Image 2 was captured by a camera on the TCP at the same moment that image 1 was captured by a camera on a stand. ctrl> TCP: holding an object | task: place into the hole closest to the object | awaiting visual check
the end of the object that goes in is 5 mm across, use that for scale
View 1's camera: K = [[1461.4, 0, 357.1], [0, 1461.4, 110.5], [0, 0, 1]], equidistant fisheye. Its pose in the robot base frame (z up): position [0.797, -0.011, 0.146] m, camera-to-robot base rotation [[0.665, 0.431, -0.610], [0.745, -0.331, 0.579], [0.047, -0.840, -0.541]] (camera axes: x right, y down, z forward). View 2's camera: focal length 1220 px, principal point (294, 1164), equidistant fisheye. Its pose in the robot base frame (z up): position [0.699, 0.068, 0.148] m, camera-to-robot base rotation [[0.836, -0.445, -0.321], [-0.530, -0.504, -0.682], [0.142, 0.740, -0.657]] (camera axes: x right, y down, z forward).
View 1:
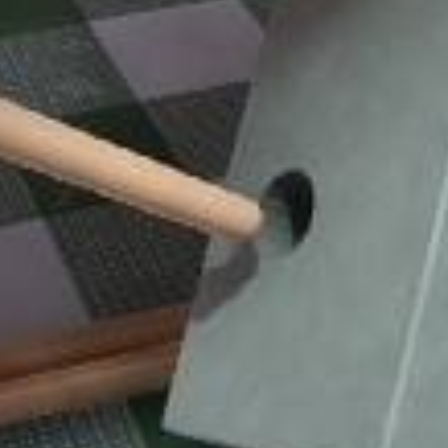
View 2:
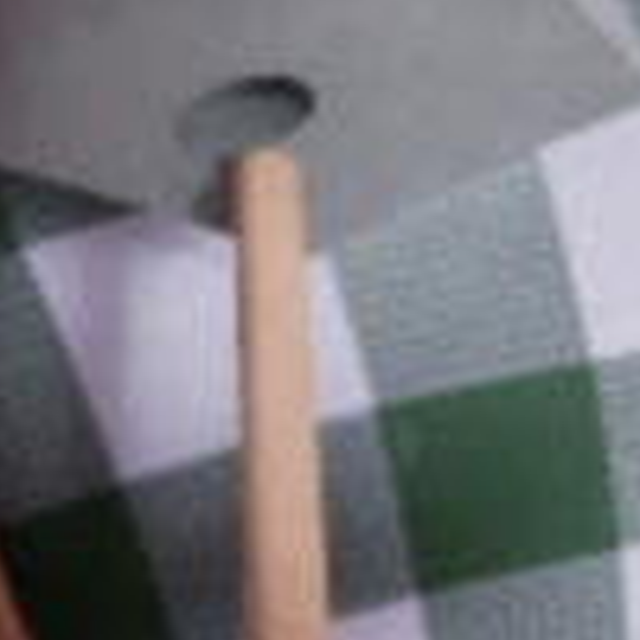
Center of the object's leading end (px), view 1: (256, 226)
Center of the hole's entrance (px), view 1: (282, 215)
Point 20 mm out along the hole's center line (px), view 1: (119, 152)
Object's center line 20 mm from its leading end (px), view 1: (72, 155)
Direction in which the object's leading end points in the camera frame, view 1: [0.85, 0.36, 0.38]
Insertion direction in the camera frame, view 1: [0.73, 0.33, 0.60]
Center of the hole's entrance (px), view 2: (244, 117)
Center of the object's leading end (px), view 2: (264, 155)
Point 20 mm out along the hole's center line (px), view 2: (332, 355)
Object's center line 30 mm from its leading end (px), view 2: (284, 560)
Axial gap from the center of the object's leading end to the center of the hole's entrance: 2.5 mm
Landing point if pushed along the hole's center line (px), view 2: (254, 129)
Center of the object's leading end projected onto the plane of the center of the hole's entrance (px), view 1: (274, 233)
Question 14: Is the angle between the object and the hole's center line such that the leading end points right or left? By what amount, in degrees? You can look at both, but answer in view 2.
Right, 14 degrees
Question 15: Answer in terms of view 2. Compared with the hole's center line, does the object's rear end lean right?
No
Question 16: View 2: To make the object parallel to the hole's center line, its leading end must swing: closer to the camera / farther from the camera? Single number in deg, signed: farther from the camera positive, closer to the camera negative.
4
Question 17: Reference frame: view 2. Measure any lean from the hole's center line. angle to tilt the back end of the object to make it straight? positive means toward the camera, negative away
+4°
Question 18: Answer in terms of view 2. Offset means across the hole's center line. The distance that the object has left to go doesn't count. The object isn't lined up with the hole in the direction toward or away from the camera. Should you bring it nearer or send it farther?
Nearer
